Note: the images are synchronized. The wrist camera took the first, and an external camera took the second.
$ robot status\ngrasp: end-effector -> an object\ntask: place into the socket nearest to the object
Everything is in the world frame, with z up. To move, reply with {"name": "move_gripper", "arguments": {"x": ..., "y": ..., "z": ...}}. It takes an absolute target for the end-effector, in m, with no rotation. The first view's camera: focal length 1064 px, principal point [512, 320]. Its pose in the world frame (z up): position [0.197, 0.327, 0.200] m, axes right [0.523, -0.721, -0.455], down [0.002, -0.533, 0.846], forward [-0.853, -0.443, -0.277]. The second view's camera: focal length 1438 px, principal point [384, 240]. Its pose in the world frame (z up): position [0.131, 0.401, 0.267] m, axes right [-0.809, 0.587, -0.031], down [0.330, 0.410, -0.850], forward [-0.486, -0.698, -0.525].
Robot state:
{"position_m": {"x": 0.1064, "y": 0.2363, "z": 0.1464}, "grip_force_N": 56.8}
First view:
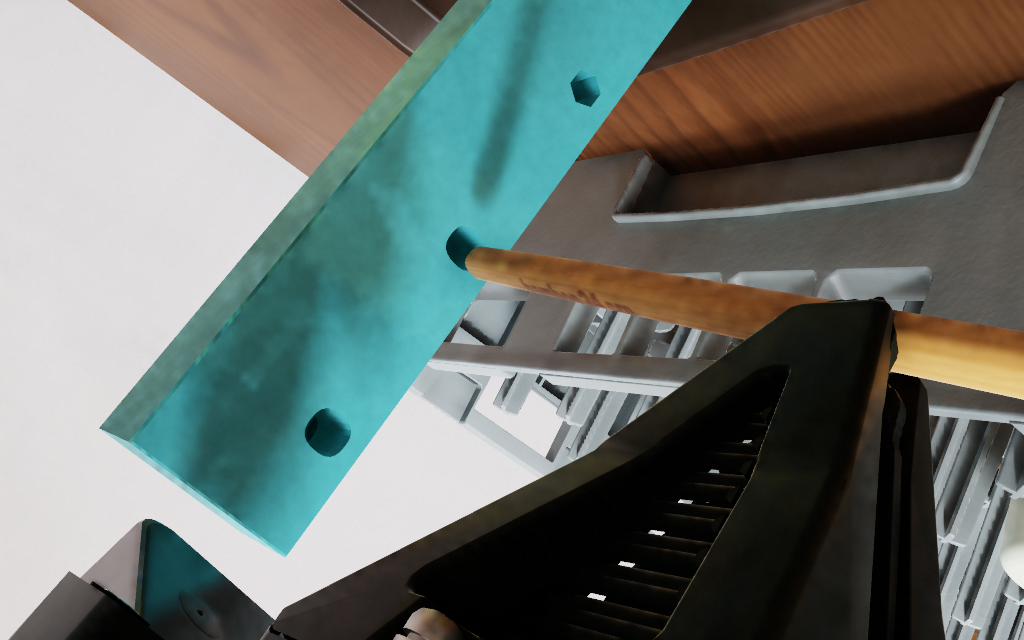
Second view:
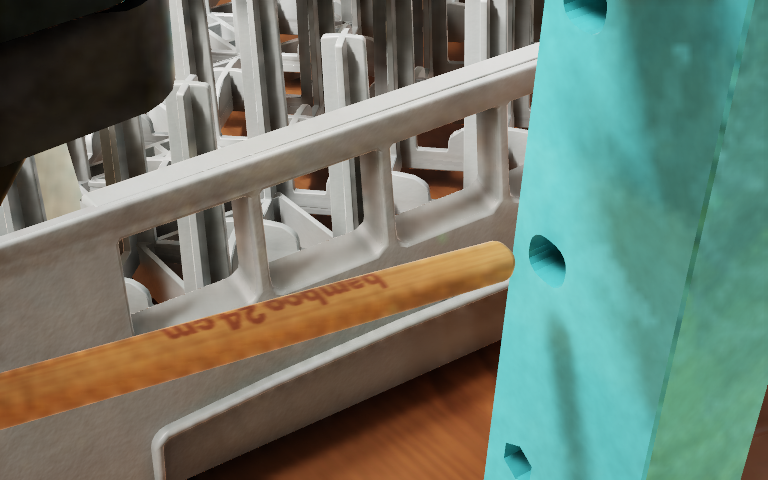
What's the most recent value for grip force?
56.8 N

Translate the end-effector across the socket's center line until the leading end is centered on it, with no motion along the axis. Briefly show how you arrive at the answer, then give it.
Now at {"x": 0.1064, "y": 0.2363, "z": 0.1464}
Move by {"x": 0.0000, "y": -0.0002, "z": -0.0048}
x: 0.1064 + 0.0000 = 0.1064
y: 0.2363 - 0.0002 = 0.2361
z: 0.1464 - 0.0048 = 0.1416
So: {"name": "move_gripper", "arguments": {"x": 0.1064, "y": 0.2361, "z": 0.1416}}
